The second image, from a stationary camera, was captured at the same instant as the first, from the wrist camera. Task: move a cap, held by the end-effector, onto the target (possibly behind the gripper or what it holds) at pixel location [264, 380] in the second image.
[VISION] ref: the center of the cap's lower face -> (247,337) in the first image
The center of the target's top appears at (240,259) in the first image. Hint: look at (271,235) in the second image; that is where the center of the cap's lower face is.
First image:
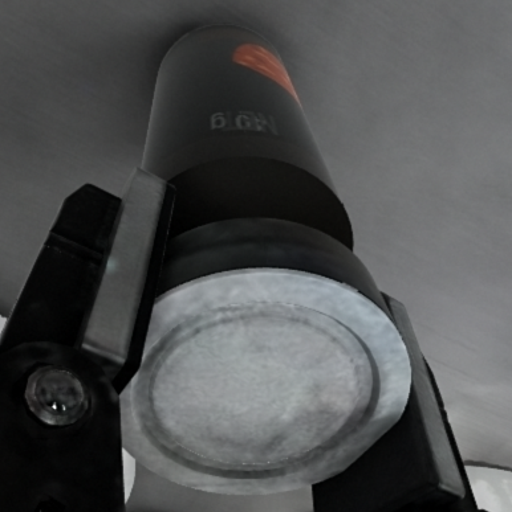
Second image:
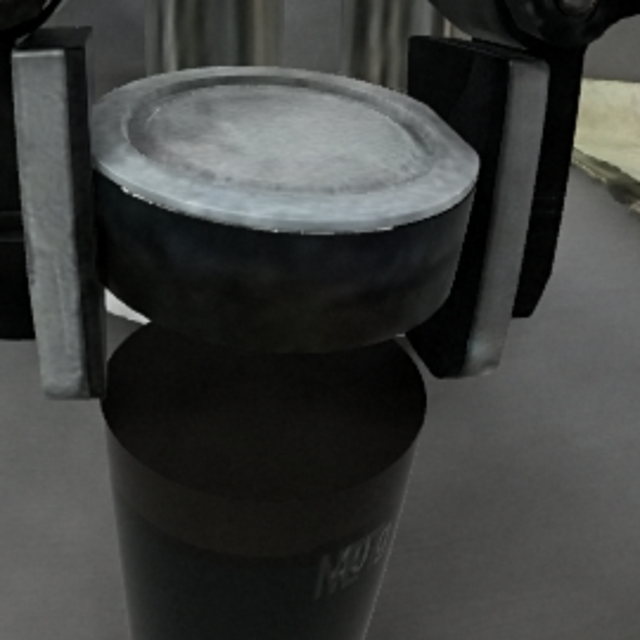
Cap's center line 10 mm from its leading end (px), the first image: (252,385)
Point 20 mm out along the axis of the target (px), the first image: (248,338)
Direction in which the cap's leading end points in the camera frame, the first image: [-0.01, -0.55, 0.84]
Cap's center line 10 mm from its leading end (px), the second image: (279,150)
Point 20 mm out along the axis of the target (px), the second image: (271,233)
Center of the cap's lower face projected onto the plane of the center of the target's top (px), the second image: (264,379)
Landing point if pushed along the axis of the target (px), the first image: (239,260)

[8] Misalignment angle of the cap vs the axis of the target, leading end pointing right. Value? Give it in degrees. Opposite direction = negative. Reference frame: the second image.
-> -3

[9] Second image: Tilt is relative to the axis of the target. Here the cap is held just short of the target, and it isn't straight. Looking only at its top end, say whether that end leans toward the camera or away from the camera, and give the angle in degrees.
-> Toward the camera, 3°

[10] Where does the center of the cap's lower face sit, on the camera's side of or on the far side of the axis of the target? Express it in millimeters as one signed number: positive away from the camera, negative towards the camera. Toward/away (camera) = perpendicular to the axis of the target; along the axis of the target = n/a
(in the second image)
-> 0.2

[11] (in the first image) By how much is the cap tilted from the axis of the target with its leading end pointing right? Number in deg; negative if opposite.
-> 0
